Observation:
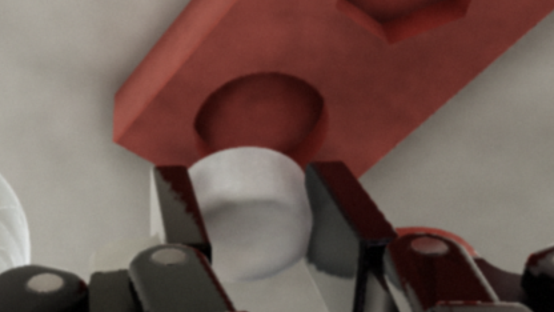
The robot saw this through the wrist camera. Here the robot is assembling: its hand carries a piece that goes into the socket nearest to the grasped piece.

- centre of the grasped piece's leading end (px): (240, 196)
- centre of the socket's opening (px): (260, 129)
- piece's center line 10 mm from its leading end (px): (245, 232)
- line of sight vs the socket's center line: 38 degrees
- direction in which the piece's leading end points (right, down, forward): [-0.01, -0.74, 0.67]
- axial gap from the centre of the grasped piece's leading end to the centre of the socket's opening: 15.3 mm
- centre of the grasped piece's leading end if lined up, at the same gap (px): (268, 175)
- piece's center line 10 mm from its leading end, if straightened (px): (244, 229)
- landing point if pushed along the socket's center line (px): (234, 149)
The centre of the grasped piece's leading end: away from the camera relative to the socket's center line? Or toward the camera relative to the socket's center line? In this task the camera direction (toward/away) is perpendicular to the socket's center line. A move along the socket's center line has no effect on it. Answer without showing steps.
away
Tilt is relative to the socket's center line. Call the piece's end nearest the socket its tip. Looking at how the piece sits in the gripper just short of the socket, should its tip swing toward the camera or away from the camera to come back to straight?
Its tip should swing 4° away from the camera.
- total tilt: 4 degrees
